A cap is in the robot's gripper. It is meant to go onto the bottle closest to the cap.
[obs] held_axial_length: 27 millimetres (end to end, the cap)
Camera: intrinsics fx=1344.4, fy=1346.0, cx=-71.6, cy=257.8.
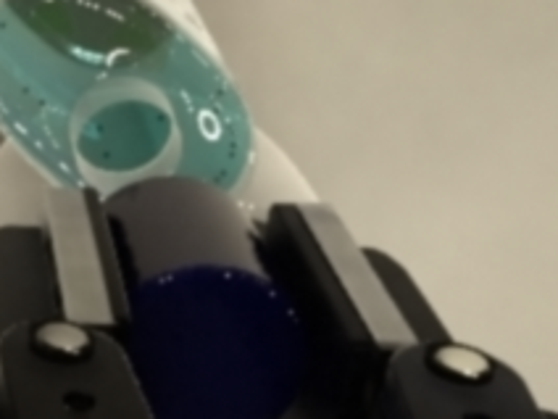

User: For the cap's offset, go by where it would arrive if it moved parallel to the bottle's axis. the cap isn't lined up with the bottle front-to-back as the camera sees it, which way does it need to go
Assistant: forward, toward the camera
